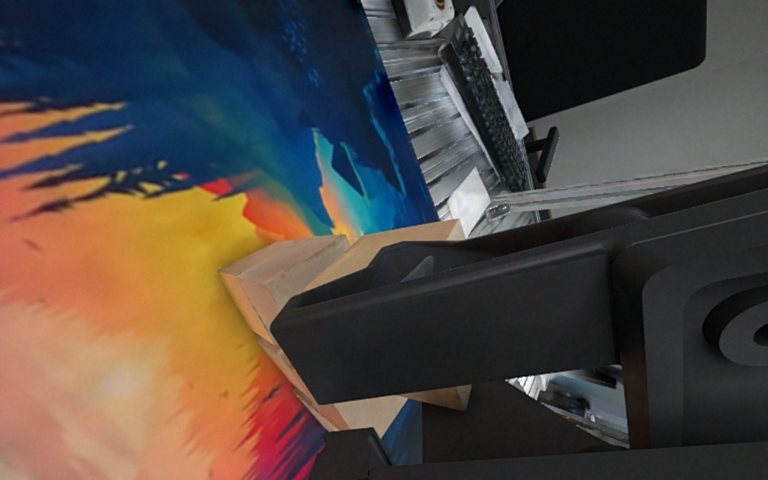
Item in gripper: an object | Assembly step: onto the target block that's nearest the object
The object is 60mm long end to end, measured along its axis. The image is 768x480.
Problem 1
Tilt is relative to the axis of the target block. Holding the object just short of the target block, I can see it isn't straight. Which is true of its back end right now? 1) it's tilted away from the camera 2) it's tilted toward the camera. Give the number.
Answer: 1
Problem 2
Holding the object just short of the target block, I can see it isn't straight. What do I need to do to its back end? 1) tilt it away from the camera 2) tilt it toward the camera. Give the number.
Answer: 2
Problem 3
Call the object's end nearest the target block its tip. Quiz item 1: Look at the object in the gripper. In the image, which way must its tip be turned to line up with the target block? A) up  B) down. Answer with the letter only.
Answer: A
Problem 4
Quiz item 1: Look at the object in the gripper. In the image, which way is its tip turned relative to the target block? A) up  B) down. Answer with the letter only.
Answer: B
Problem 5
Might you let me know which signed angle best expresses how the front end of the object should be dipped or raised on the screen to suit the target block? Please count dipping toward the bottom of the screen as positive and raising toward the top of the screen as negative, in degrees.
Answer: -9.9°
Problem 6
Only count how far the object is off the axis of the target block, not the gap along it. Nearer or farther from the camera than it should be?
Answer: farther
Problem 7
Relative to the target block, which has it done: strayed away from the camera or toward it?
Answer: away
